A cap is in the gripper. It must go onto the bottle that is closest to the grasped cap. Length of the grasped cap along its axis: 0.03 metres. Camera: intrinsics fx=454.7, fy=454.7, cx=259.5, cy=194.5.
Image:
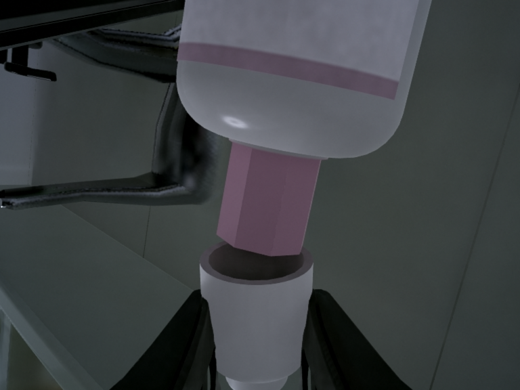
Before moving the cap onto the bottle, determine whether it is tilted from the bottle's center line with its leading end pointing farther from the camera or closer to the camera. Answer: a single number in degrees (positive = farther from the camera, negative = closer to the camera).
-5
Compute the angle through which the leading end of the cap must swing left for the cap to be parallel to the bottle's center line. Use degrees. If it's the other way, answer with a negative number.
-10
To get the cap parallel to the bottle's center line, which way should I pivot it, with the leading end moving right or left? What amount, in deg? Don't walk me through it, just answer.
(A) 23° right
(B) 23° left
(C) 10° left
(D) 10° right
D
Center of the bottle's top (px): (260, 239)
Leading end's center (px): (256, 257)
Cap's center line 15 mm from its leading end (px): (256, 320)
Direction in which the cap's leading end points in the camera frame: [0.00, -0.96, -0.29]
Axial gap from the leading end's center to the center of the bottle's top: 4 mm
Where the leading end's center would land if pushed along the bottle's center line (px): (259, 240)
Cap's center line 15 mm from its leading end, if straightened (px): (244, 322)
